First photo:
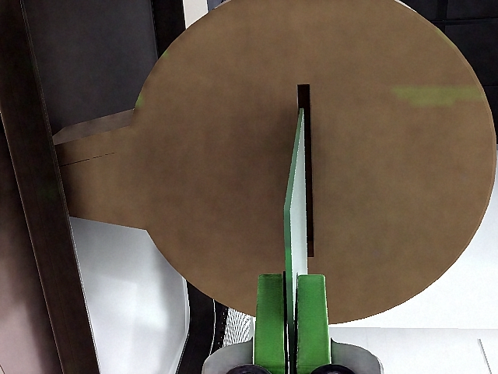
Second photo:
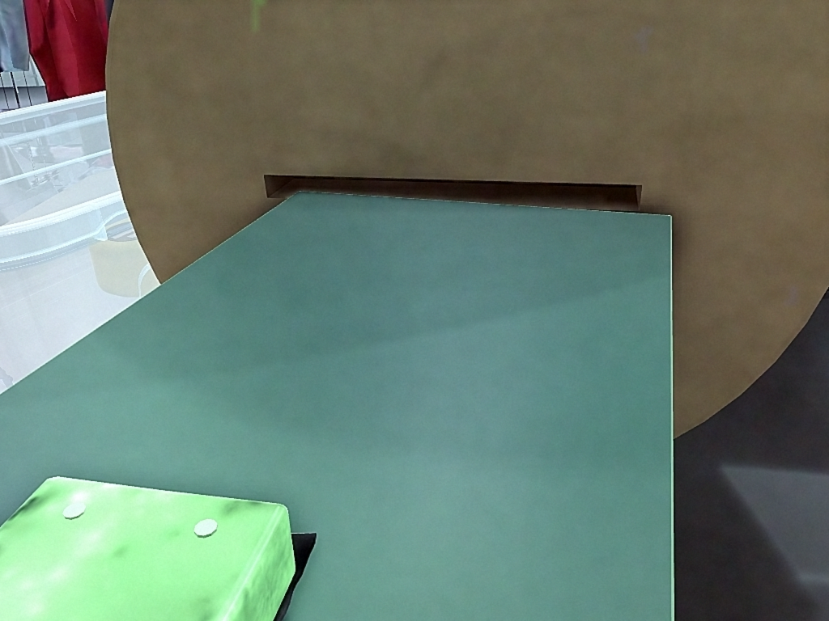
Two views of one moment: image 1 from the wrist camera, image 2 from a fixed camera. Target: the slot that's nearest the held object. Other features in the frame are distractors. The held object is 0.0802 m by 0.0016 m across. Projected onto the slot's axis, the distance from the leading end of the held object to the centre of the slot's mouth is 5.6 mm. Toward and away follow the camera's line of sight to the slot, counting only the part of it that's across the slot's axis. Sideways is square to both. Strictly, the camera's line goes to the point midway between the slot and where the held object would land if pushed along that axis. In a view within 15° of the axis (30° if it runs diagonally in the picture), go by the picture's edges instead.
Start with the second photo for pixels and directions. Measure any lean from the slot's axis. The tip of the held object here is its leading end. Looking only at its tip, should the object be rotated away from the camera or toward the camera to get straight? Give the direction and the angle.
Away from the camera, 3°
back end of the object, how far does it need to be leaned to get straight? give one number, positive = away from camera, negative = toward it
-3°
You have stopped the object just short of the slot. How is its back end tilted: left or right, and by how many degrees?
Left, 4°
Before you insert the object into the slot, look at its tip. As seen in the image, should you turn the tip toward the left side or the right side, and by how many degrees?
The left side, 4 degrees
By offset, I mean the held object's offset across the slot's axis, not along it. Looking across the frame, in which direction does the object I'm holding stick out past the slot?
To the right.
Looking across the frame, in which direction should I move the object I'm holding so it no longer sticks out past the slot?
To the left.
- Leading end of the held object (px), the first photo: (303, 196)
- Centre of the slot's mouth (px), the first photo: (305, 176)
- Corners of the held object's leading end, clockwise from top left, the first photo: (299, 108), (303, 108), (307, 276), (304, 276)
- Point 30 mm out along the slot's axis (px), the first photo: (305, 204)
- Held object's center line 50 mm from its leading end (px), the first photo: (300, 243)
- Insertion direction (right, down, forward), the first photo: [0.10, -0.40, 0.91]
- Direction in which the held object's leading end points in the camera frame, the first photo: [0.12, -0.33, 0.94]
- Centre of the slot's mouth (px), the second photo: (440, 191)
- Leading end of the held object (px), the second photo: (469, 205)
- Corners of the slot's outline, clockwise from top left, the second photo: (263, 174), (642, 185), (639, 211), (267, 197)
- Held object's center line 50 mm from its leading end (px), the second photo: (386, 316)
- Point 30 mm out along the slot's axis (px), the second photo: (405, 242)
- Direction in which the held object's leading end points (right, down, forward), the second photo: [0.32, -0.46, 0.83]
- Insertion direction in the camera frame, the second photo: [0.24, -0.46, 0.85]
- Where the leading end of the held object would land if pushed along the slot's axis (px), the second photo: (473, 197)
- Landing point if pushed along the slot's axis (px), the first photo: (304, 191)
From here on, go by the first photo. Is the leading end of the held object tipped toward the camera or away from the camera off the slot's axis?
Away
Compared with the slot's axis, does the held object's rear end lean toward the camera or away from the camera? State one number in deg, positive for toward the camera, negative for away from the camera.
4
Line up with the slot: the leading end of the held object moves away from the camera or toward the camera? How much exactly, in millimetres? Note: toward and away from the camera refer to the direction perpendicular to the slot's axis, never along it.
Toward, 7 mm
